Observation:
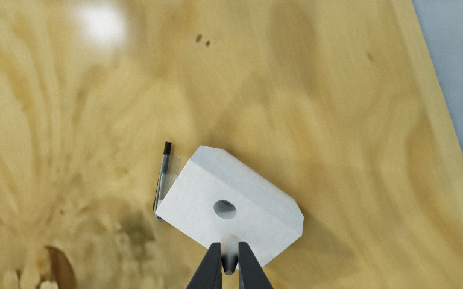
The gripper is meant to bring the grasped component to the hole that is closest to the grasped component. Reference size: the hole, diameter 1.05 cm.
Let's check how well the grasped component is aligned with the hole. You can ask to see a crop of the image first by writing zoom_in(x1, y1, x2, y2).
zoom_in(170, 170, 280, 280)
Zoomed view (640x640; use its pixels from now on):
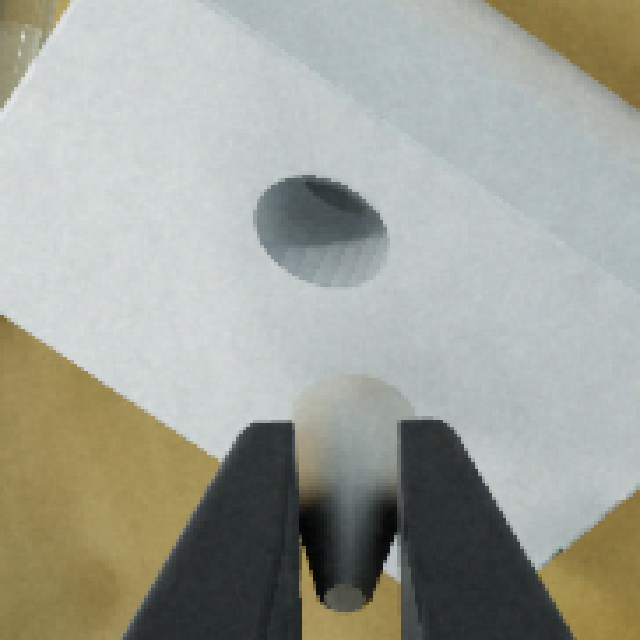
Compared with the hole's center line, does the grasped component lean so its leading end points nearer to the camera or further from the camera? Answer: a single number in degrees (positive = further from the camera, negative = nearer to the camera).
8
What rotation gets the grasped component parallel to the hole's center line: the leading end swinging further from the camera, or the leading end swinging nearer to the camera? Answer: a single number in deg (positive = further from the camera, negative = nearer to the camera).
-8
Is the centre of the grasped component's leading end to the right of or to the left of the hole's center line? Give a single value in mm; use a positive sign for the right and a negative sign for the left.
7.3
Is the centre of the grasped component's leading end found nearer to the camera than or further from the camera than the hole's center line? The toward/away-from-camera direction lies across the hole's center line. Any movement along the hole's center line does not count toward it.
further
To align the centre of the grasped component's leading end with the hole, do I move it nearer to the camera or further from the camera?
nearer
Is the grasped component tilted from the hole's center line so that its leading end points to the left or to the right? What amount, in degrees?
left, 12°
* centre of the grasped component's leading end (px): (353, 424)
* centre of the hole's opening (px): (321, 233)
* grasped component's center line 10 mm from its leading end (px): (347, 540)
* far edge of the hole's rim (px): (302, 280)
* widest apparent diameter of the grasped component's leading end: 130 px
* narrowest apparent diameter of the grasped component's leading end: 99 px
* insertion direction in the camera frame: [0.28, -0.46, 0.85]
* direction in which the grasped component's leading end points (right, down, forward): [0.03, -0.41, 0.91]
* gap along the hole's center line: 13.1 mm
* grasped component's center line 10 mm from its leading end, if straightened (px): (308, 543)
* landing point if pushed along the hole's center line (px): (402, 294)
